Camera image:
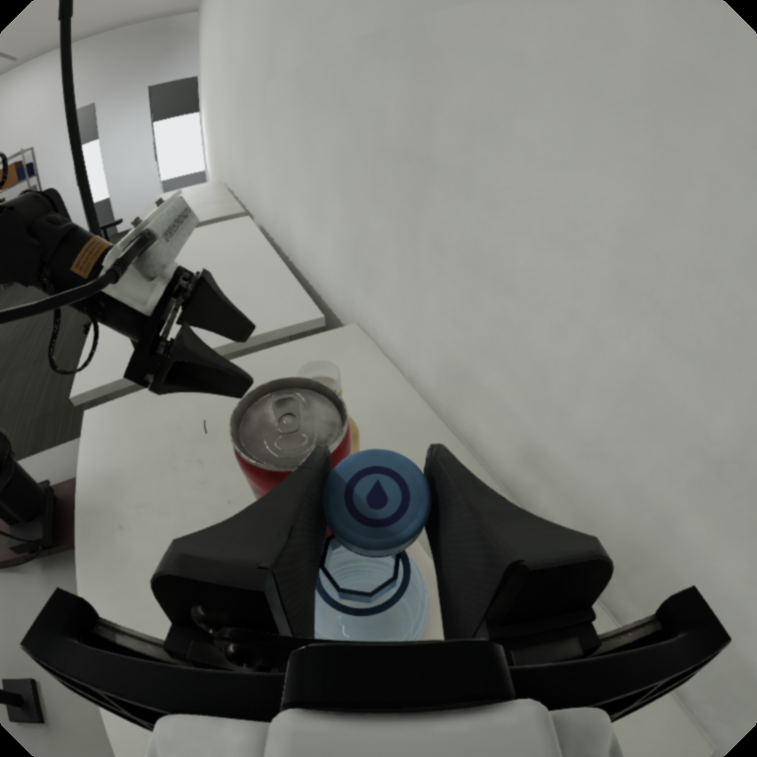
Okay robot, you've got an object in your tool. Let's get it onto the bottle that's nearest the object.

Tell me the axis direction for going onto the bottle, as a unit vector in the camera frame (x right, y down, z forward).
[-0.03, 0.74, 0.67]
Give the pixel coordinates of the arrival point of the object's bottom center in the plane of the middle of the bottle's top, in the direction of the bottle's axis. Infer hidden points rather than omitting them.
(375, 517)
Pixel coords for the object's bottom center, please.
(376, 509)
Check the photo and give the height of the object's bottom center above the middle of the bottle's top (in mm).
6.3
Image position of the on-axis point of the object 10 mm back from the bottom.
(376, 499)
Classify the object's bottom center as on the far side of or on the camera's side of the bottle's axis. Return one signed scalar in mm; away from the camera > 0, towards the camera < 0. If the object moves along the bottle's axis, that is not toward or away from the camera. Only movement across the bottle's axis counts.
14.4
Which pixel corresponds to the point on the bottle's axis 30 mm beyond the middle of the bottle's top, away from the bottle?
(358, 517)
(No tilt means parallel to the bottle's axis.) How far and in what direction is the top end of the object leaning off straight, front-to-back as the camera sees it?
11° toward the camera
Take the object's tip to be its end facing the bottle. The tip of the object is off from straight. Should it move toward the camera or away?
toward
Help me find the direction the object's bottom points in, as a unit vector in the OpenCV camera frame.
[-0.03, 0.60, 0.80]
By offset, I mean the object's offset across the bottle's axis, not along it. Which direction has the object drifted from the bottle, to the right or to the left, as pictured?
It has drifted to the right.
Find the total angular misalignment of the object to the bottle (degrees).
11
